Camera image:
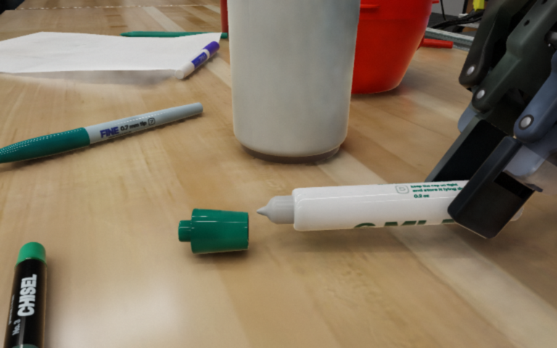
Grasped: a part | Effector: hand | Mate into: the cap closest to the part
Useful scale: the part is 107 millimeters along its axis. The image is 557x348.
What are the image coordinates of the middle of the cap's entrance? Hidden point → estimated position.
x=248, y=230
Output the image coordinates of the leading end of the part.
x=256, y=211
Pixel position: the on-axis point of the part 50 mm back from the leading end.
x=377, y=205
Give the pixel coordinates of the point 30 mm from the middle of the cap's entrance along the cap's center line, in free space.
x=322, y=230
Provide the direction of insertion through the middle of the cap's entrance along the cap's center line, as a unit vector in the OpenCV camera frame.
[-1.00, 0.00, -0.04]
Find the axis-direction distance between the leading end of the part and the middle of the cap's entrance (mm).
3.4 mm
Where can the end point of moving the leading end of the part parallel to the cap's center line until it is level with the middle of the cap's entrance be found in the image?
x=248, y=211
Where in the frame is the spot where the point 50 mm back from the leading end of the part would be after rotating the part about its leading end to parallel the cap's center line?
x=377, y=211
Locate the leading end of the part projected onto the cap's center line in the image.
x=256, y=230
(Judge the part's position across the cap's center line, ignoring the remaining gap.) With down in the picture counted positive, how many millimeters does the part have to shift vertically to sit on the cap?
7.8 mm
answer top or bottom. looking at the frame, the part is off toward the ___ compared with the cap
top
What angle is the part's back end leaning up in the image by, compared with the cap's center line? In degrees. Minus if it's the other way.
2
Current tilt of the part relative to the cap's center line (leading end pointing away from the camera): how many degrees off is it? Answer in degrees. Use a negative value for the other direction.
1
